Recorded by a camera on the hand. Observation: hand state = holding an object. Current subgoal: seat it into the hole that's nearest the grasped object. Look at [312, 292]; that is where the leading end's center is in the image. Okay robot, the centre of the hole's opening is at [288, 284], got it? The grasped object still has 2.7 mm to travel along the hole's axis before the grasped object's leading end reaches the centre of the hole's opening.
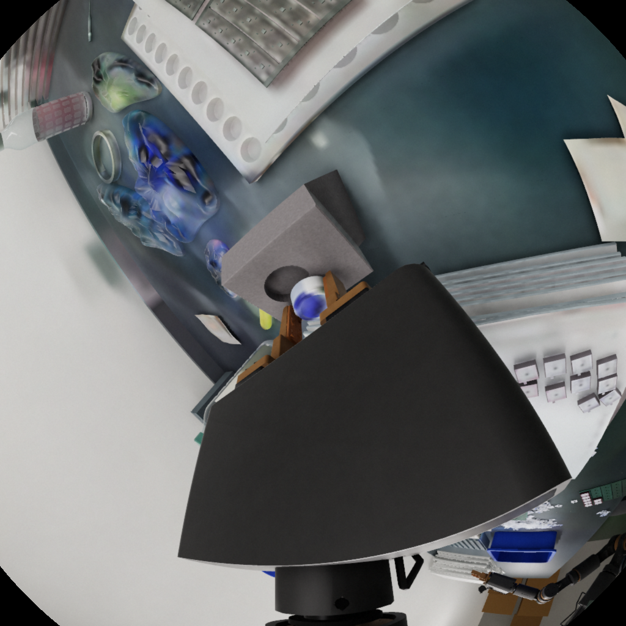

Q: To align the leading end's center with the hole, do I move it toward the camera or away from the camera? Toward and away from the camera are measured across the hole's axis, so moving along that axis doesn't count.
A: Toward
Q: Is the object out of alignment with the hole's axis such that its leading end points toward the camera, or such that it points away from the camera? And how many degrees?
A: 0°
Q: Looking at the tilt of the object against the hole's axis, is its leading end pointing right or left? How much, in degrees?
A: 0°
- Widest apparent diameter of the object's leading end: 44 px
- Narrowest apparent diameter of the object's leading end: 30 px
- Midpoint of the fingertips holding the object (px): [312, 296]
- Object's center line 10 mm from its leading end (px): [315, 302]
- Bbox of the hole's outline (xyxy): [264, 265, 311, 302]
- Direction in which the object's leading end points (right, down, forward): [-0.24, -0.73, 0.64]
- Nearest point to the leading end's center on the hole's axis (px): [288, 287]
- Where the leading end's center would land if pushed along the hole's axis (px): [311, 290]
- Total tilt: 0°
